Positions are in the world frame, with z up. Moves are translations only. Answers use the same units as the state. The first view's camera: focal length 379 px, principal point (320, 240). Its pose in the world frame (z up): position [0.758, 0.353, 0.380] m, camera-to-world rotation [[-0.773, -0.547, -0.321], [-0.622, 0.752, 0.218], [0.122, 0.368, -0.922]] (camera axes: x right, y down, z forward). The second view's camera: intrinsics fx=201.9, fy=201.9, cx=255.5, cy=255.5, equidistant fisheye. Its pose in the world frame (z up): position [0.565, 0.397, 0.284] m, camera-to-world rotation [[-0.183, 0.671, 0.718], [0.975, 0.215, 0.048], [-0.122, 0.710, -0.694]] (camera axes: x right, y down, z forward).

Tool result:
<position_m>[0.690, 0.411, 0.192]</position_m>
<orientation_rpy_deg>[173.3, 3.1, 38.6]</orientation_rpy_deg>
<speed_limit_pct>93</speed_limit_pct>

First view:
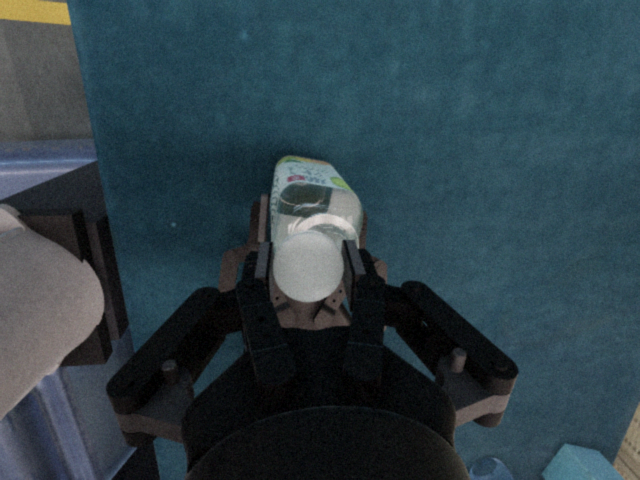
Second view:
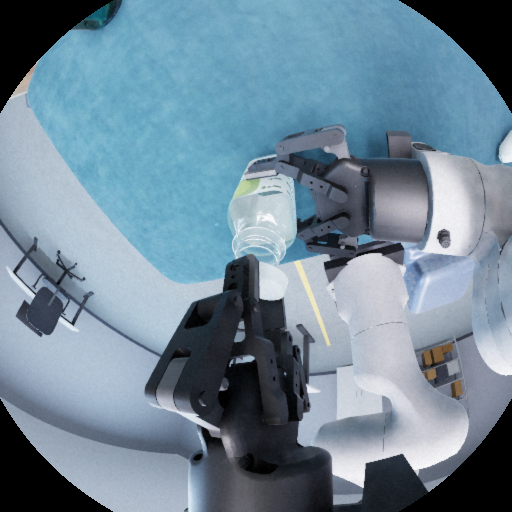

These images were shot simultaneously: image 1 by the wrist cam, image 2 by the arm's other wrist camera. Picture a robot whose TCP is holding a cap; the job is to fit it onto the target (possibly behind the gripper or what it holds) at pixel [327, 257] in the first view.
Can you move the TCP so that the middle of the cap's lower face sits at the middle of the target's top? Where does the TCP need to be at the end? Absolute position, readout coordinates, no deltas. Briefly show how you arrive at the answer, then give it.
Now at [0.690, 0.411, 0.192]
Move by [-0.009, -0.008, -0.006]
x: 0.690 - 0.009 = 0.681
y: 0.411 - 0.008 = 0.403
z: 0.192 - 0.006 = 0.186
Final answer: [0.681, 0.403, 0.186]

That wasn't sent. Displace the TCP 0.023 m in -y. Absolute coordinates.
[0.690, 0.388, 0.192]
